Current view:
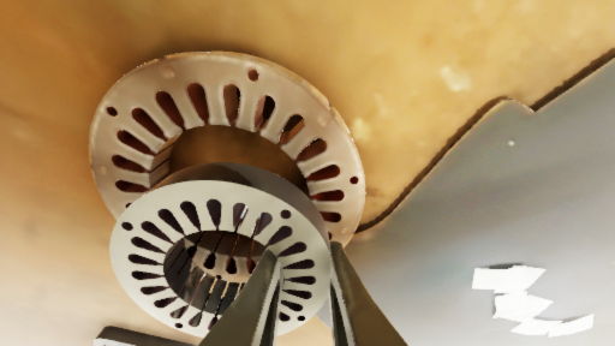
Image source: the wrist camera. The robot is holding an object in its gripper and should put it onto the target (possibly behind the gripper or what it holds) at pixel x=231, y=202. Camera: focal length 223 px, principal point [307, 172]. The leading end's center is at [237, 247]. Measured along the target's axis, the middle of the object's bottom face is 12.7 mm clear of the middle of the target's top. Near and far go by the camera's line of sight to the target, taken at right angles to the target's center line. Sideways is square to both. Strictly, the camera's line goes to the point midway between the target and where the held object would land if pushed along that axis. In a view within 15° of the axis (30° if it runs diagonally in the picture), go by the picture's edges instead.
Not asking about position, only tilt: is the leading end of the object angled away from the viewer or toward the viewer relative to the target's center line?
Away
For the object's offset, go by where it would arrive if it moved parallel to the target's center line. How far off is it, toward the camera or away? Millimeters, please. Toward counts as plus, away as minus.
-13.1 mm
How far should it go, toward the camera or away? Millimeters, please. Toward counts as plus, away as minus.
+13.1 mm
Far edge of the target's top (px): [199, 277]
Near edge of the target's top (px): [286, 73]
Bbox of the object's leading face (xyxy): [140, 161, 329, 307]
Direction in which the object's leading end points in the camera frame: [0.00, -0.42, 0.91]
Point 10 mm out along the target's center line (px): [224, 215]
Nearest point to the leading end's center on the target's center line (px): [222, 219]
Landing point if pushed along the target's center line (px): [244, 228]
